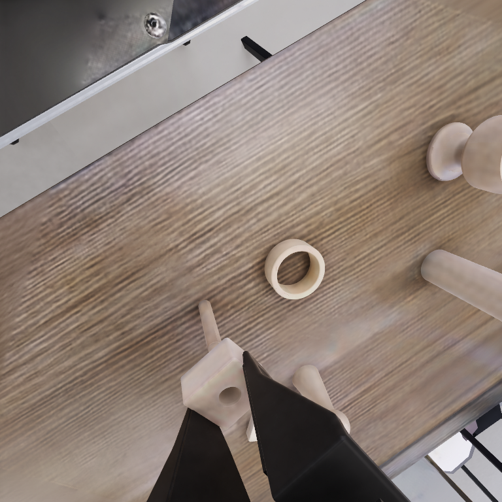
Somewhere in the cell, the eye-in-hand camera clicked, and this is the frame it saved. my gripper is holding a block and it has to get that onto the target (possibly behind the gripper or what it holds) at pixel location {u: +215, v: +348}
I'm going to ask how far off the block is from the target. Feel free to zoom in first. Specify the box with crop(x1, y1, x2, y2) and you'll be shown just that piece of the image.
crop(170, 330, 280, 440)
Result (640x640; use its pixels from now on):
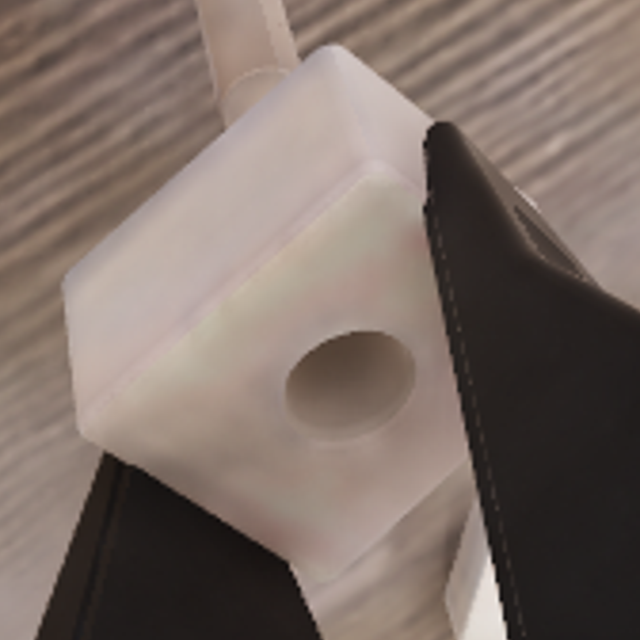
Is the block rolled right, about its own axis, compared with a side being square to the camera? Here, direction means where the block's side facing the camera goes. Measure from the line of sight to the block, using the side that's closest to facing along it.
no
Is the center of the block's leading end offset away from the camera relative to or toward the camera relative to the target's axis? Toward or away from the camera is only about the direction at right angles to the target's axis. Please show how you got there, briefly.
Leading end at (307, 243), target at (265, 108)
Gap along the axis ≈ 23.1 mm
Pushed straight on, it lands at (264, 78)
Its miss has a component of 29.1 px toward the camera
Scale that way ≈ 8.59 px/mm
Offset = 29.1 / 8.59 = 3.4 mm
=> toward
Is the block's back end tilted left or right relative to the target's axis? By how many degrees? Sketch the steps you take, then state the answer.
Leading end at (307, 243)
10 mm back along its center line: (333, 331)
If it were straight, that would be at (330, 331)
The difference has a component of 2.8 px right
At about 13.0 px/mm, that's 2.8 / 13.0 = 0.2 mm
Its back end leans asin(0.2 / 10) = 1° that way, so its leading end points left
=> 1° right
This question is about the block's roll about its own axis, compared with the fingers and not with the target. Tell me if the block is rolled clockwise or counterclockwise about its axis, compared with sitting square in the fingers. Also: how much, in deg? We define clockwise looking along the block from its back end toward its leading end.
1° counterclockwise
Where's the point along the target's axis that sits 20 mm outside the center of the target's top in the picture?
(301, 251)
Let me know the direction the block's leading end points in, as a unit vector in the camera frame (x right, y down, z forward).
[-0.29, -0.33, 0.90]
